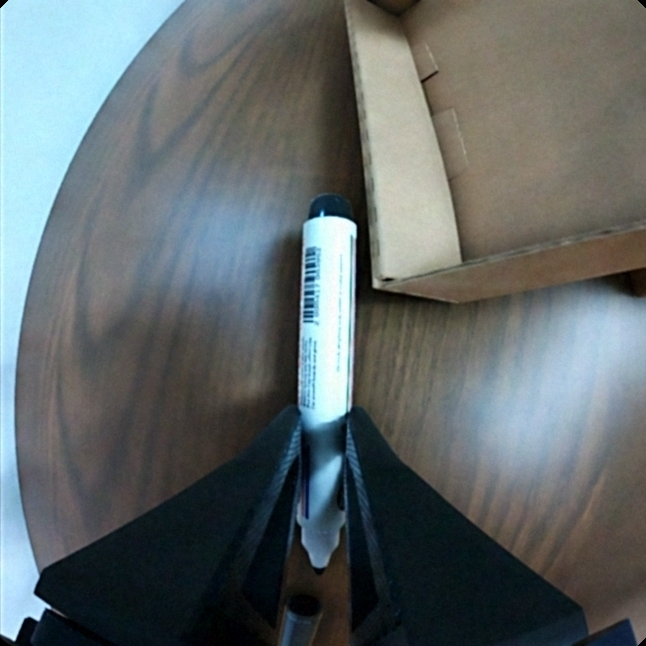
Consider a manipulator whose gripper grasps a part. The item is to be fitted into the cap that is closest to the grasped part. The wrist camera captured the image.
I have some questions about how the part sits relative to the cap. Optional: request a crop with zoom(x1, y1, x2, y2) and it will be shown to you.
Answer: zoom(230, 496, 380, 646)
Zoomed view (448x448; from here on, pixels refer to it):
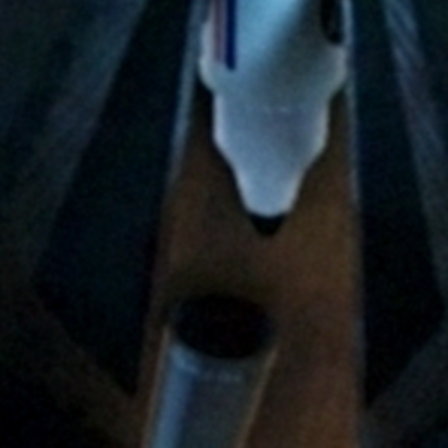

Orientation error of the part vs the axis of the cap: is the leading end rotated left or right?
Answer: right

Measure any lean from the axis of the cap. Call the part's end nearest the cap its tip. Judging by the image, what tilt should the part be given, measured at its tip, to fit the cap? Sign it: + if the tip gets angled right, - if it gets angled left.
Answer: -8°

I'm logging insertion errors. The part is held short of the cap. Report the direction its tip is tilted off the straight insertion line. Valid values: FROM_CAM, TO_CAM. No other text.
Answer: FROM_CAM

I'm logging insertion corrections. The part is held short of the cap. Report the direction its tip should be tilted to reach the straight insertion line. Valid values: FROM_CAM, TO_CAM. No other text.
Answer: TO_CAM

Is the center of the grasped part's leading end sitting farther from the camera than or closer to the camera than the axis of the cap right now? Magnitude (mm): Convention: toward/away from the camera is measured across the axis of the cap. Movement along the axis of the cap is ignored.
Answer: 2.8 mm closer

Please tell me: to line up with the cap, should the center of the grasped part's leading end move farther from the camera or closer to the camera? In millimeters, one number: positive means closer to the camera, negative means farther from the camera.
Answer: -2.8

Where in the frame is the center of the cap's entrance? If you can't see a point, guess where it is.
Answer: (223, 326)

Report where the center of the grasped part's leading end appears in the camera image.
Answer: (267, 235)

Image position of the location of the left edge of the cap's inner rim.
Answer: (175, 315)

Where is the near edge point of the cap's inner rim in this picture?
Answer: (215, 356)

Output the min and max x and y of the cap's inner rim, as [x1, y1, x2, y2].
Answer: [174, 296, 272, 358]

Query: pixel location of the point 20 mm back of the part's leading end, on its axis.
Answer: (271, 120)

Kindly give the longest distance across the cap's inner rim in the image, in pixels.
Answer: 100

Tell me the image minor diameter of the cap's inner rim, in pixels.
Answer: 61

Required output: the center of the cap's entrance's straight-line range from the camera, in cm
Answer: 14.4 cm

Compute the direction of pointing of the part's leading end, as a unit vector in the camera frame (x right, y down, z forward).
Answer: [-0.03, 1.00, -0.03]

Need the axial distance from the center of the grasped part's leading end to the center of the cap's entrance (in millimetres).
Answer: 21.7

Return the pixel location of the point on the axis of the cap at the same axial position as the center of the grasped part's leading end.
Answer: (250, 219)

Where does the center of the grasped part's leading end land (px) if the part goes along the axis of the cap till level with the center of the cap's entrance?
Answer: (238, 342)

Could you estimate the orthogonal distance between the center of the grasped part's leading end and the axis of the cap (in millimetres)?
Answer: 3.7
